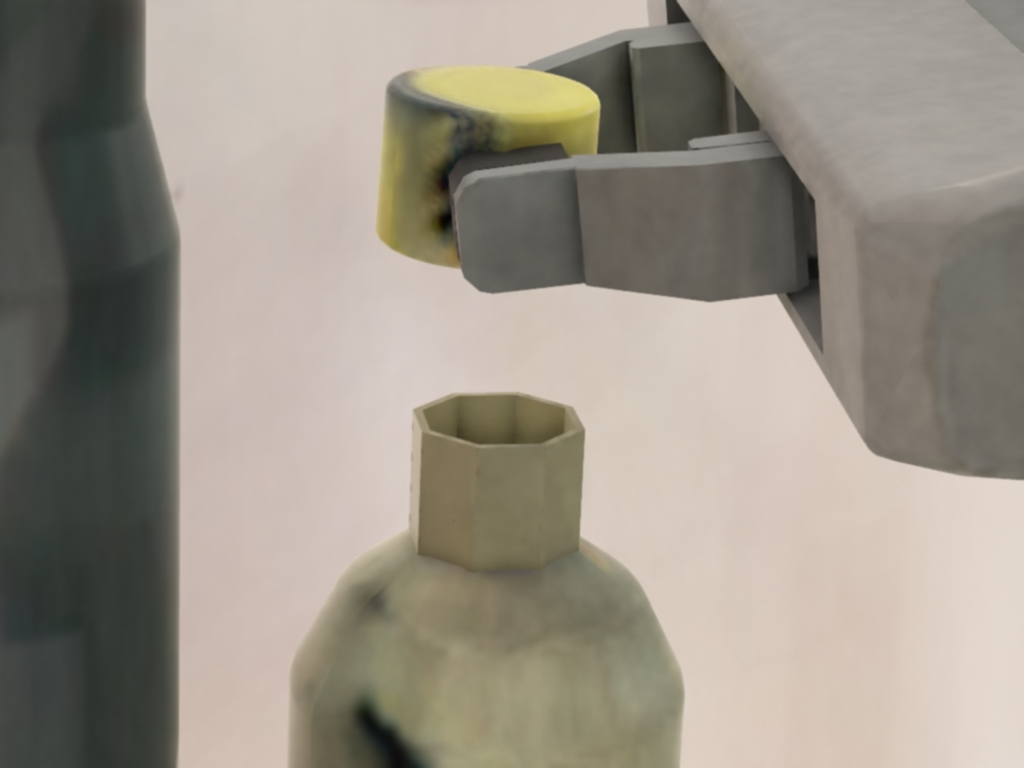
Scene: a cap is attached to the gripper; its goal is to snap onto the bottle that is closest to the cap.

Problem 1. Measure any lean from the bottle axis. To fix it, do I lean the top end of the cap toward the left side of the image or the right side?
Left side
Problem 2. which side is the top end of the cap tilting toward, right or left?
right
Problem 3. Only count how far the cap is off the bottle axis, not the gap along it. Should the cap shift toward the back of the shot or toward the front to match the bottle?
Toward the back
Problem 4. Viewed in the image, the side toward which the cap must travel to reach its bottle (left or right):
Right
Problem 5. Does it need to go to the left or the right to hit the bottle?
right
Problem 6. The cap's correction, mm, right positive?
4 mm
